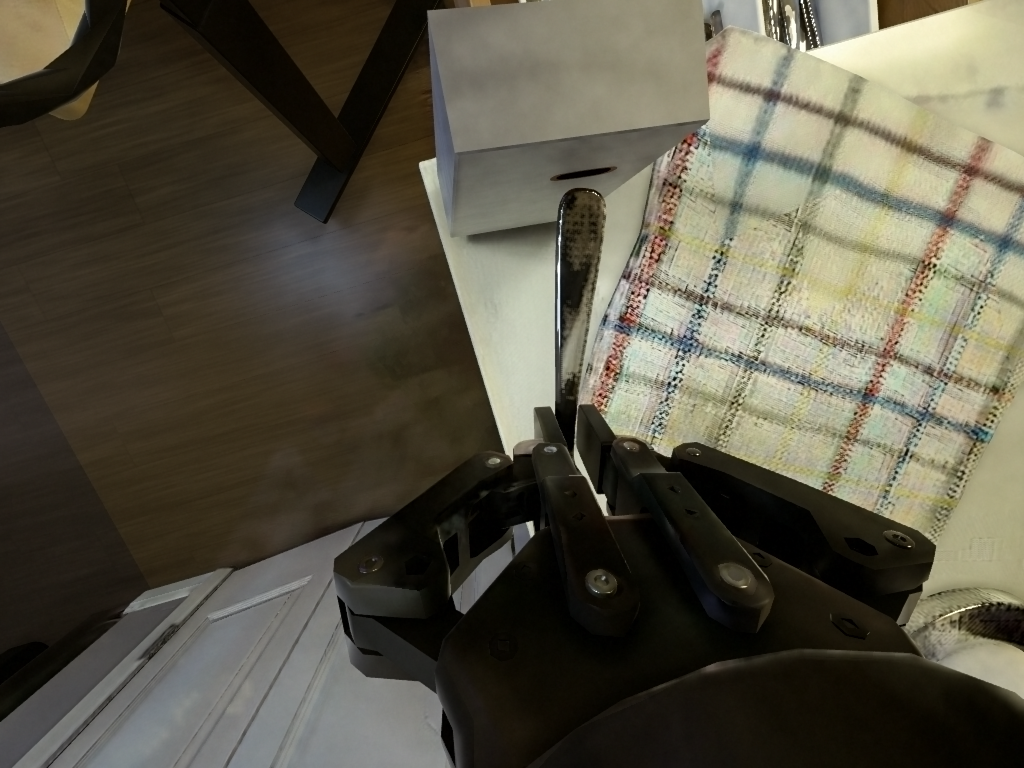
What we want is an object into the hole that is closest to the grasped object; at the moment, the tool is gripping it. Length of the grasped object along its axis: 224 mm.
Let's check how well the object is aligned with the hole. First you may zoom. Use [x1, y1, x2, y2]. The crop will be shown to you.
[480, 110, 710, 340]
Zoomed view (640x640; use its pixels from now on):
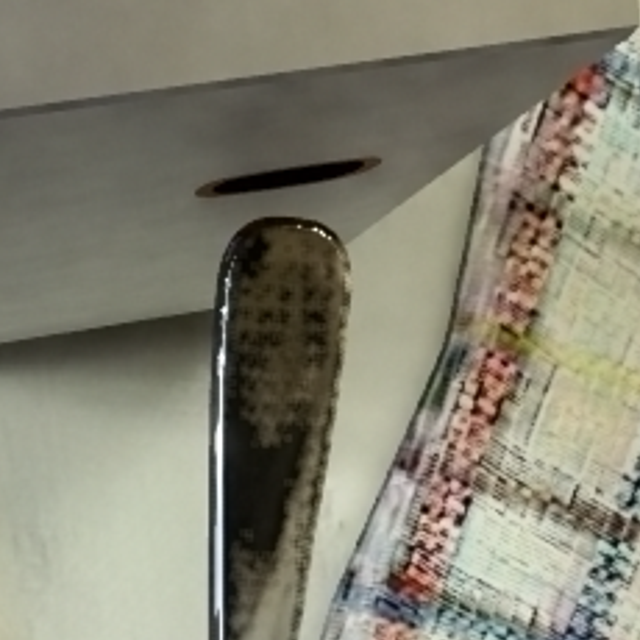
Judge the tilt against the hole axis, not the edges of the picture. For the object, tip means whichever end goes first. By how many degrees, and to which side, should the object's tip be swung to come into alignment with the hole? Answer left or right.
13.4 degrees, left
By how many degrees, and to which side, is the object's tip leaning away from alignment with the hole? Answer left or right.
13.4 degrees, right
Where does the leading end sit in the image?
(291, 216)
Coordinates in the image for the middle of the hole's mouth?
(288, 177)
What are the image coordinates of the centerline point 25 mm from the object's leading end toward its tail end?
(274, 411)
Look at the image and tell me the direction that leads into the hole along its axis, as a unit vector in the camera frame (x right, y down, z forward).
[-0.18, -0.96, -0.21]
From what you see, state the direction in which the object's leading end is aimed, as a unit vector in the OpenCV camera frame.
[0.05, -0.96, -0.26]
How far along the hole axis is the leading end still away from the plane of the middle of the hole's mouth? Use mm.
4 mm
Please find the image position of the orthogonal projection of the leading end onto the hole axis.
(292, 213)
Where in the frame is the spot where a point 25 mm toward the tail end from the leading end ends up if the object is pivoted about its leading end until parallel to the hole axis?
(316, 407)
